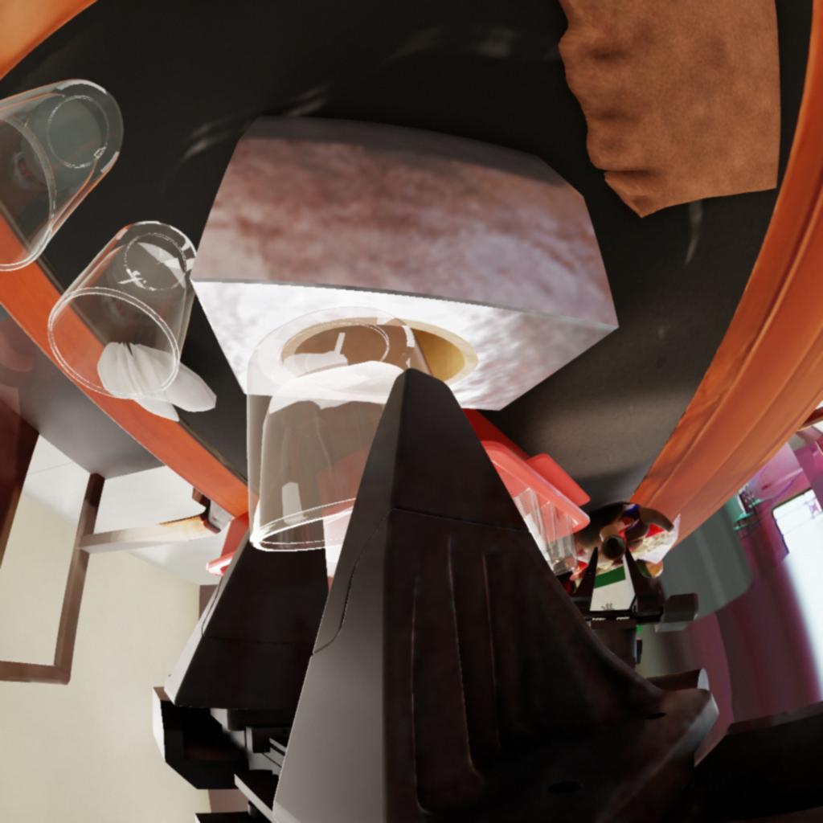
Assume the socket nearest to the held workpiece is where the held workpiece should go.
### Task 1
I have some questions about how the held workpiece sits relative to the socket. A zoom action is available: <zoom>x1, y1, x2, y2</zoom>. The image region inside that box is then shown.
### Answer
<zoom>70, 80, 550, 560</zoom>
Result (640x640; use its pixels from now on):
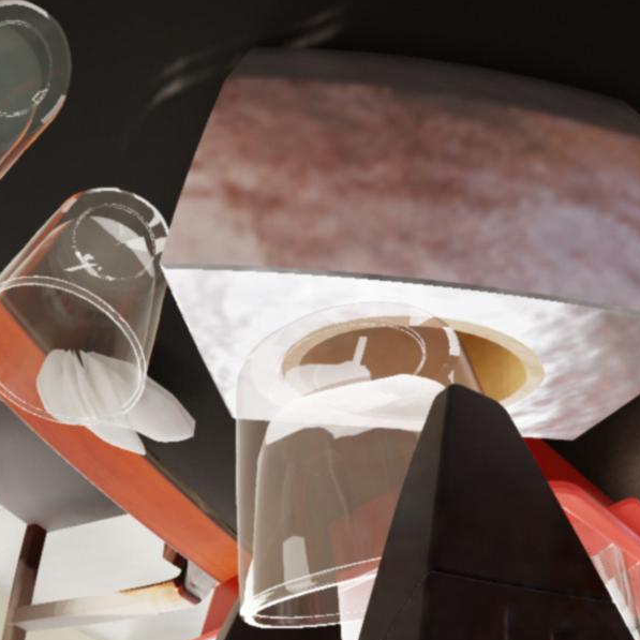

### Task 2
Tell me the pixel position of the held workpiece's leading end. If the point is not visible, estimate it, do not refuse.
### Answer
x=354, y=362

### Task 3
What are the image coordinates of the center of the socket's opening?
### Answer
x=412, y=379

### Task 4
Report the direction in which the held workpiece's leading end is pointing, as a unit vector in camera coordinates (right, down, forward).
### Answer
[-0.22, -0.90, 0.37]

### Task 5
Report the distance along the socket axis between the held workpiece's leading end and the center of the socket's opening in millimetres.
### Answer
6 mm

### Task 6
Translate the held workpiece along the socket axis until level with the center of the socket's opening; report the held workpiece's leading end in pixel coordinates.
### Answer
x=356, y=337

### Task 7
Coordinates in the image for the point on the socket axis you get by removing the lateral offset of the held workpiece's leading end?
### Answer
x=411, y=402

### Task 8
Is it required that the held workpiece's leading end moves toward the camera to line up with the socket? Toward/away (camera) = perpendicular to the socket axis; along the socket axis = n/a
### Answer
no

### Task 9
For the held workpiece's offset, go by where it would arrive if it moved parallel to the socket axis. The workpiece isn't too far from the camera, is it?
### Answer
No, it isn't.

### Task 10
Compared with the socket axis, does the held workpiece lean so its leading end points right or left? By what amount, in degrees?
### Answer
11.7° left

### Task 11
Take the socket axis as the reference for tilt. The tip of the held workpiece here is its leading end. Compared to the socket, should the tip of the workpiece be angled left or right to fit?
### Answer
Right.

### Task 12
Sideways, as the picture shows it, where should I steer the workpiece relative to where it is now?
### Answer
Further right

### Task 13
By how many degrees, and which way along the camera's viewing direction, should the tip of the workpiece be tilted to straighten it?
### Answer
7.8° toward the camera

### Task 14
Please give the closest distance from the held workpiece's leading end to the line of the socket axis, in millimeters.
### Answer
25
